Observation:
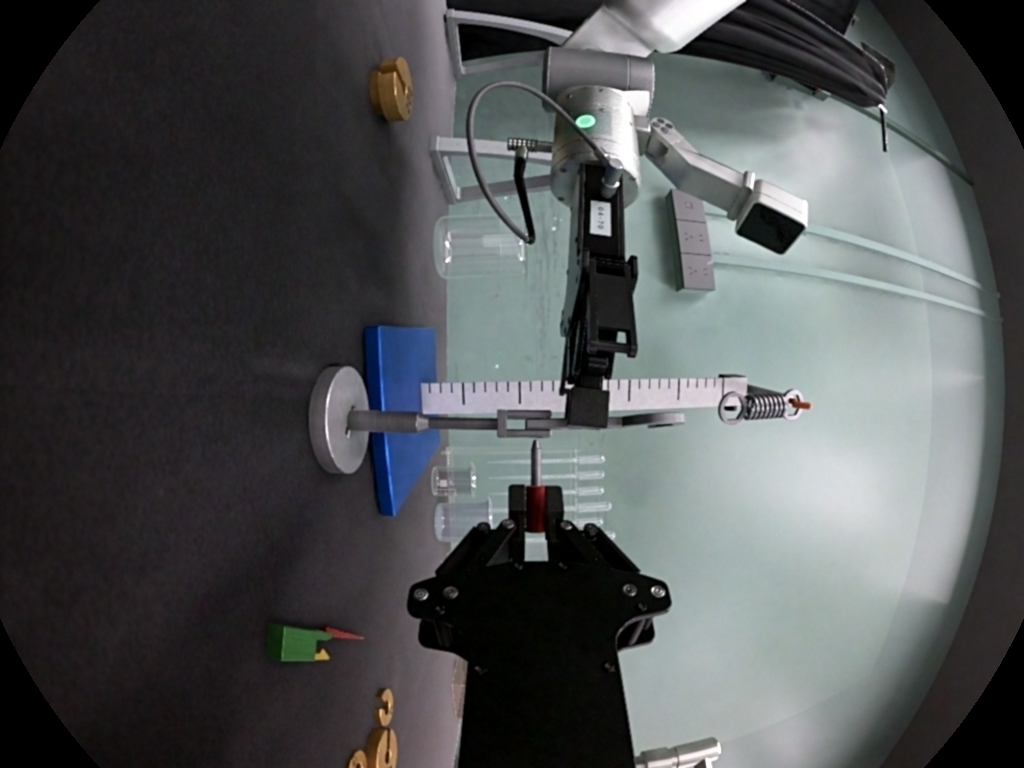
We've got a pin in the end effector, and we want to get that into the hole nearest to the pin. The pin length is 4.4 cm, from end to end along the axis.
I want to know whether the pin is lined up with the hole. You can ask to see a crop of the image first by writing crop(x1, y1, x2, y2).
crop(480, 420, 580, 520)
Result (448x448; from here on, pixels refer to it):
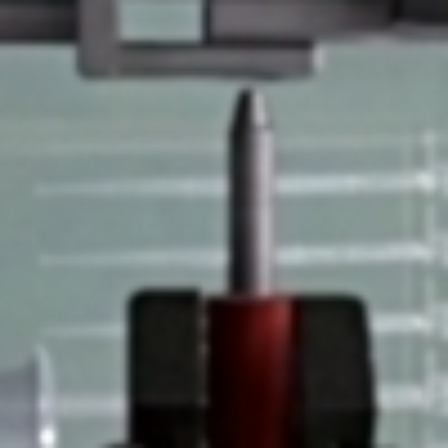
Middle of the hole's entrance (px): (253, 78)
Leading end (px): (251, 89)
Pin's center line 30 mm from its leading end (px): (249, 372)
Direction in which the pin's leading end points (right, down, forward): [0.01, -0.98, 0.19]
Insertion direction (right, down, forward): [0.01, -0.98, 0.19]
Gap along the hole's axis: 1.5 mm
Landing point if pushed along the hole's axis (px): (251, 75)

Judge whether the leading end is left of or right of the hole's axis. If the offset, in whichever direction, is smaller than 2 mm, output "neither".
neither
